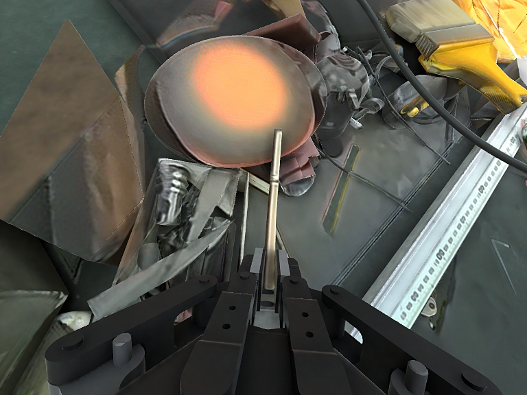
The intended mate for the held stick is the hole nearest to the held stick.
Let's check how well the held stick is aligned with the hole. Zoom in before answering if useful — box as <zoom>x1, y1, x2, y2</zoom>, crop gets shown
<zoom>220, 230, 320, 330</zoom>
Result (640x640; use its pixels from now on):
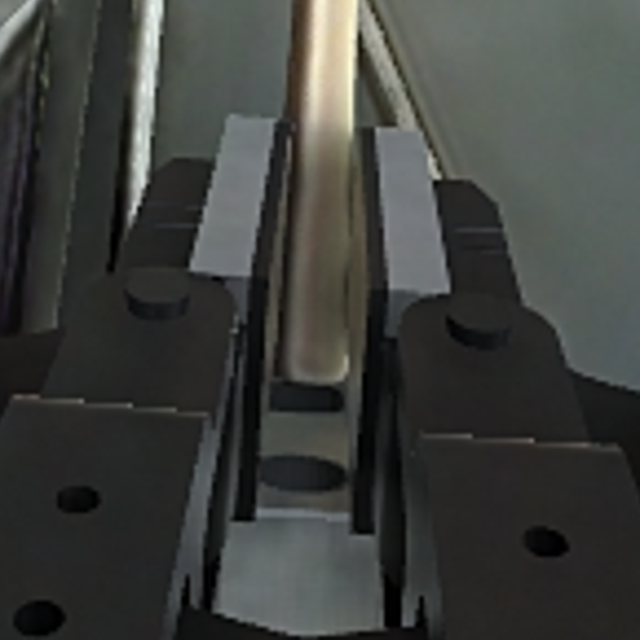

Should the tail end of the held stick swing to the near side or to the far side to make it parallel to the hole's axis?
near side

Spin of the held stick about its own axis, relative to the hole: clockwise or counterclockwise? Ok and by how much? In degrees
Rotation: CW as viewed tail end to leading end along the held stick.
clockwise, 12 degrees

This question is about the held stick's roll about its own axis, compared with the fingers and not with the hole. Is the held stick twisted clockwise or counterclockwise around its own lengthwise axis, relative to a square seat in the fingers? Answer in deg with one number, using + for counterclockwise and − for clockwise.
-7

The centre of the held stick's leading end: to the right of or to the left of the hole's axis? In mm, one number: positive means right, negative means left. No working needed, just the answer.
2

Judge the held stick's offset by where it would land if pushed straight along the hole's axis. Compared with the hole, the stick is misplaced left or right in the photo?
Right

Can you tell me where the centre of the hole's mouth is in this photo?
(287, 398)

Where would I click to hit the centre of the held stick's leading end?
(304, 378)

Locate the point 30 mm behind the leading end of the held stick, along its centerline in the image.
(323, 87)

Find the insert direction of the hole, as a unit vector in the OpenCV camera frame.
[-0.07, 0.99, -0.10]

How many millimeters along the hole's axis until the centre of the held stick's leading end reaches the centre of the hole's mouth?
3 mm

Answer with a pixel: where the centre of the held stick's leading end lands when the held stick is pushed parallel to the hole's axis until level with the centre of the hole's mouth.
(302, 404)
